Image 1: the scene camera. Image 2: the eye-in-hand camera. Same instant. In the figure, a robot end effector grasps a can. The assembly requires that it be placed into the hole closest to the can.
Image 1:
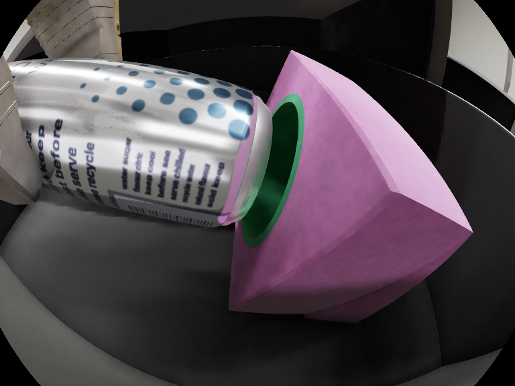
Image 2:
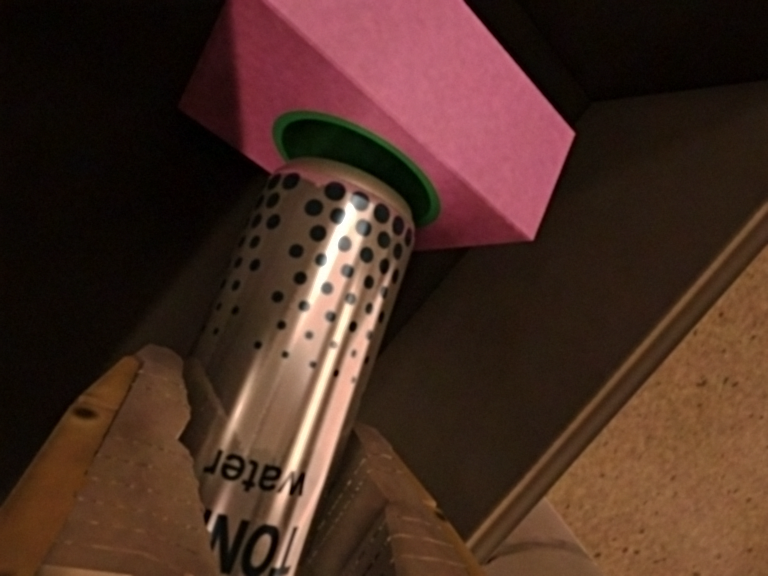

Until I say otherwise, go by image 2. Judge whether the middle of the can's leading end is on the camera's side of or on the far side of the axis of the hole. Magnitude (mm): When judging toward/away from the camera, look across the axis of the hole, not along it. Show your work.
Image 2: leading end at (347, 195), hole at (355, 177)
Image 1: leading end at (247, 162), hole at (264, 168)
Let g be the gap along the axis, d the offset away from image 2's camera, and s the offset to the right in image 2
s ≈ 0.6 mm
In image 2 it looks 6.5 mm out along the axis: 0.91 g + 0.42 d = 6.5
In image 1 it looks -0.3 mm across the axis (down is positive): 0.94 d + 0.34 s = -0.3
Solving: g = 7.4 mm, d = -0.5 mm
Answer: 0.5 mm to the camera's side
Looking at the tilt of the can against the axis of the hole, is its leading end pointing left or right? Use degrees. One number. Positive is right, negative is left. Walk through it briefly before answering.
Leading end at (347, 195)
50 mm back along its center line: (293, 335)
If it were straight, that would be at (278, 328)
The difference has a component of 16.9 px right
At about 3.24 px/mm, that's 16.9 / 3.24 = 5.2 mm
Its rear end leans asin(5.2 / 50) = 6° that way, so its leading end points left
Answer: -6
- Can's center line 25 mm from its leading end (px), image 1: (183, 147)
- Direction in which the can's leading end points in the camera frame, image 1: [0.92, 0.20, 0.34]
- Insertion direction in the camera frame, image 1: [0.94, 0.24, 0.25]
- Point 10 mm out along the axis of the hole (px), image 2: (342, 201)
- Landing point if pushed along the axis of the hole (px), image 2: (357, 177)
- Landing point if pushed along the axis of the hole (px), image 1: (265, 167)
